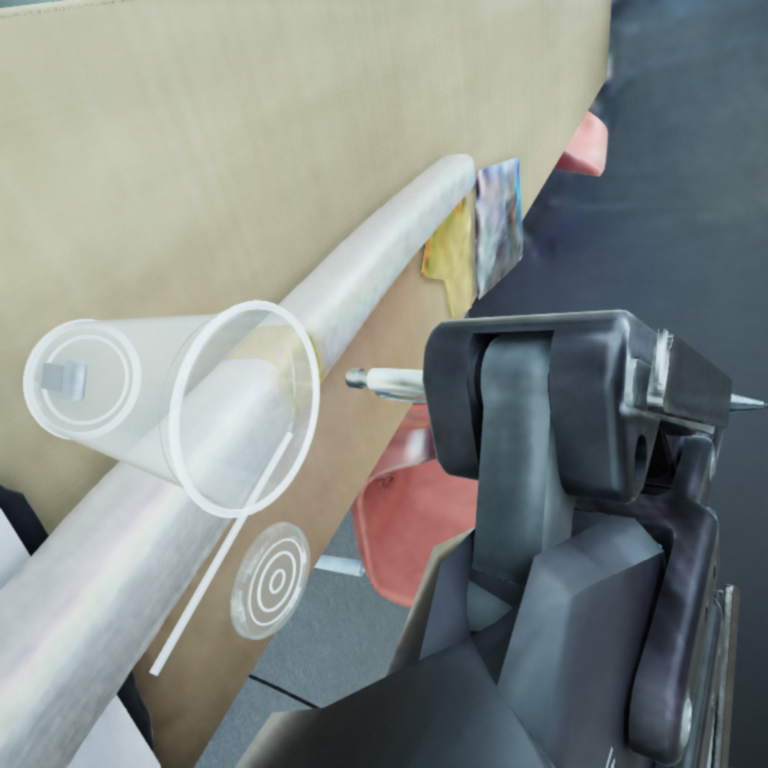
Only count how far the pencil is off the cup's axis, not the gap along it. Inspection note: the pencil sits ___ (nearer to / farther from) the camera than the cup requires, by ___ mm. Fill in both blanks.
Farther from, 8.1 mm
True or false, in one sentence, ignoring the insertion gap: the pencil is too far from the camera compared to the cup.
True, it is too far from the camera.
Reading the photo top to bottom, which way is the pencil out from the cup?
Toward the top
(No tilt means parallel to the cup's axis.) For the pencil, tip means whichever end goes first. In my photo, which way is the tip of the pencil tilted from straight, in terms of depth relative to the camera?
Away from the camera
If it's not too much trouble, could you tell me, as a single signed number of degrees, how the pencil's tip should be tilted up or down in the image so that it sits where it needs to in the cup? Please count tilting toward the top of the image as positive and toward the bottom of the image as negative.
+3°
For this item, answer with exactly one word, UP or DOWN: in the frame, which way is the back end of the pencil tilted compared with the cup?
UP
